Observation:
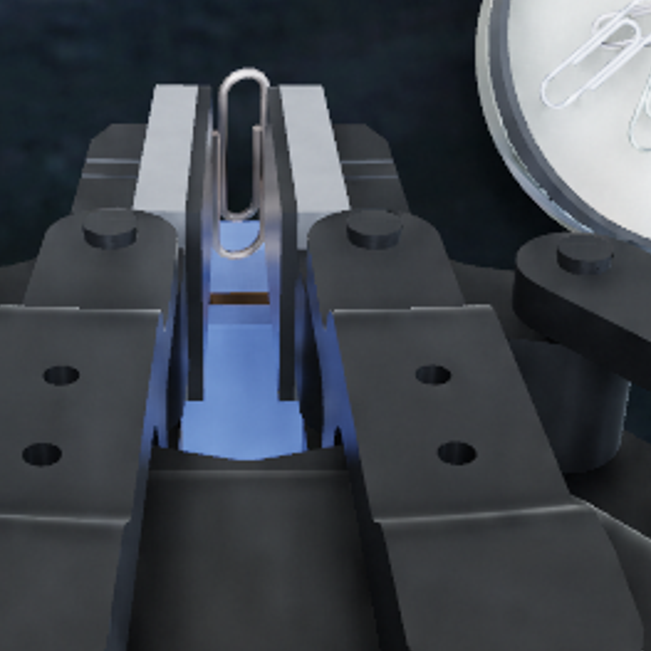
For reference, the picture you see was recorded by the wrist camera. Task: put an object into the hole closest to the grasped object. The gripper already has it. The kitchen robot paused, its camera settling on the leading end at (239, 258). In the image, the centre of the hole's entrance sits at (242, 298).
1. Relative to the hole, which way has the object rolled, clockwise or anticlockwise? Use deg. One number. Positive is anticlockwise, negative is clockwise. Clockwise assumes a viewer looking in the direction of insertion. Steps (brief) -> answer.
Across its leading end, its midline runs from (218, 263) to (260, 253)
Matched to the hole, that would run from (216, 258) to (262, 258)
So it's rolled about 20° anticlockwise
=> 20
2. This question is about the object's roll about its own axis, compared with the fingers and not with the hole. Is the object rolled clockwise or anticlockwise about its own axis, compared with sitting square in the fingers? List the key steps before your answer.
Across its leading end, its midline runs from (218, 263) to (260, 253)
Square in the fingers, that would run from (216, 258) to (262, 258)
So it's rolled about 21° anticlockwise
=> anticlockwise
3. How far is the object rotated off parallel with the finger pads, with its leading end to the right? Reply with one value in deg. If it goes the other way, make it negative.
0
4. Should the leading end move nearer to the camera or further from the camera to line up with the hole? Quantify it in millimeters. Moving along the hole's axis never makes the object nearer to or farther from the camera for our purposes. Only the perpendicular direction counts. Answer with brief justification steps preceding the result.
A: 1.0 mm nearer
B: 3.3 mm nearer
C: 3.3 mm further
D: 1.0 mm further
Leading end at (239, 258), hole at (242, 298)
Gap along the axis ≈ 8.0 mm
Pushed straight in, it lands at (239, 310)
Its miss has a component of 12.2 px nearer to the camera
Scale that way ≈ 3.71 px/mm
Offset = 12.2 / 3.71 = 3.3 mm
=> C
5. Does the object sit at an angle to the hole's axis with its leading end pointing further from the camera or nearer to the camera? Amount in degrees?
10° further
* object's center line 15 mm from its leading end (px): (239, 163)
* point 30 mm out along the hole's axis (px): (243, 92)
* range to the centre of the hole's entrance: 17.7 cm
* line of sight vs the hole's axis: 60°
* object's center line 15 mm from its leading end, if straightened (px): (239, 153)
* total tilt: 10°
